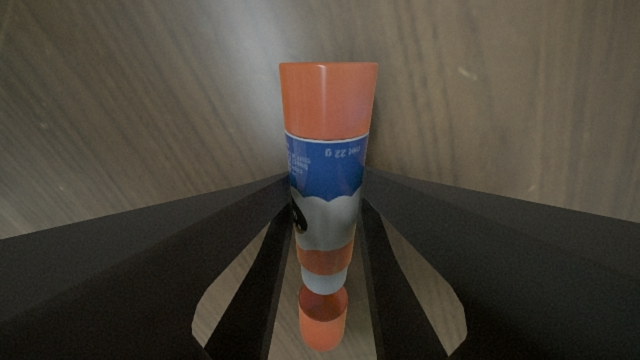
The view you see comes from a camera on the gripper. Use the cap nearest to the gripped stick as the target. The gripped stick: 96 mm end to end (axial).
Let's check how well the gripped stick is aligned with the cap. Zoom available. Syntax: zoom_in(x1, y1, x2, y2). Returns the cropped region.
zoom_in(190, 110, 440, 360)
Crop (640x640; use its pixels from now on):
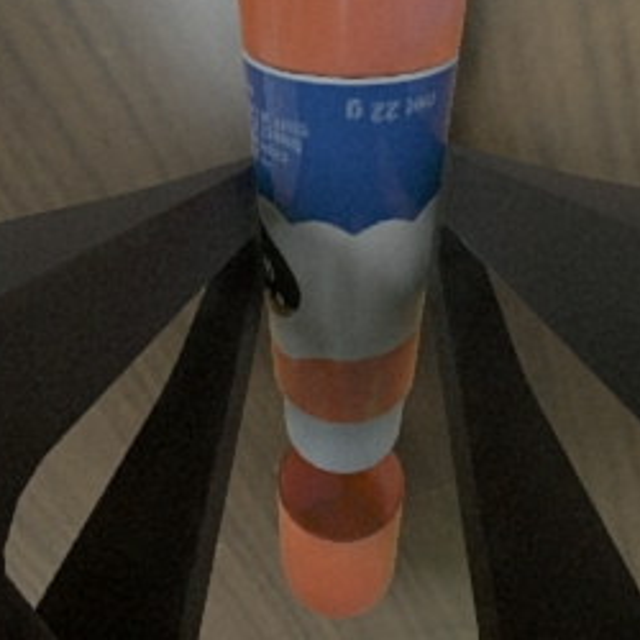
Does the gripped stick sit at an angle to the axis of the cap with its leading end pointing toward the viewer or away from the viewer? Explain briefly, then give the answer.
If it were straight, the gripped stick would be seen about 43° from end-on
It's seen about 32° from end-on
Its back end leans 43 - 32 = 11° toward the viewer, so its leading end points away from the viewer
=> away
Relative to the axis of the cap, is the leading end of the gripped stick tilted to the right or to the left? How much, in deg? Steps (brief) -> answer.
Leading end at [342, 413]
50 mm back along its center line: [346, 225]
If it were straight, that would be at [350, 196]
The difference has a component of 2.3 px to the left
At about 6.01 px/mm, that's 2.3 / 6.01 = 0.4 mm
Its back end leans asin(0.4 / 50) = 0° that way
=> 0°
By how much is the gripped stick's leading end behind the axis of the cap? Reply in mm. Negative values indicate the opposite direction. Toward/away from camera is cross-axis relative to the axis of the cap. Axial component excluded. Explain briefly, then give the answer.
Leading end at [342, 413], cap at [340, 475]
Gap along the axis ≈ 13.9 mm
Pushed straight in, it lands at [341, 461]
Its miss has a component of 14.4 px away from the viewer
Scale that way ≈ 4.19 px/mm
Offset = 14.4 / 4.19 = 3.4 mm
=> 3.4
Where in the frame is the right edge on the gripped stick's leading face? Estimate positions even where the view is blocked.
[400, 416]
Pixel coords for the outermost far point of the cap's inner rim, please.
[342, 426]
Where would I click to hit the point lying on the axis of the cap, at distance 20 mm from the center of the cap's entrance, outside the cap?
[342, 404]
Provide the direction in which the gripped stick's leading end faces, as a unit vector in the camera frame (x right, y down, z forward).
[0.00, 0.85, 0.53]
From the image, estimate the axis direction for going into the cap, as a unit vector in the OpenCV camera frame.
[-0.02, 0.94, 0.35]
